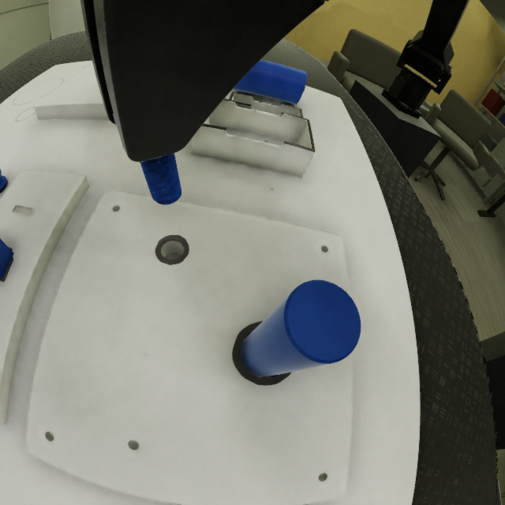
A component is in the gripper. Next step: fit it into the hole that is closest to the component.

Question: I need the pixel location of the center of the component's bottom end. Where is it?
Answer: (166, 193)

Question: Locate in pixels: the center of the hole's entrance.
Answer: (172, 249)

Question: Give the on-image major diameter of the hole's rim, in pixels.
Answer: 24 px

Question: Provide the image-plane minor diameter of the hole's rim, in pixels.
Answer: 21 px

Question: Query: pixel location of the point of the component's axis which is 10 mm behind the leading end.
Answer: (159, 167)

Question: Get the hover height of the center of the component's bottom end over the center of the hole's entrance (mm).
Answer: 29.5 mm

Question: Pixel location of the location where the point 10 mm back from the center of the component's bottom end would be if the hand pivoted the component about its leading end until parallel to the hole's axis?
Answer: (165, 165)

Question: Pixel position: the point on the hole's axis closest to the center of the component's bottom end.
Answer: (167, 193)

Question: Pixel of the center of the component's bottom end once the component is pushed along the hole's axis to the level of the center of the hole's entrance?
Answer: (172, 249)

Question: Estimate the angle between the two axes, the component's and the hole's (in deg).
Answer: 8°
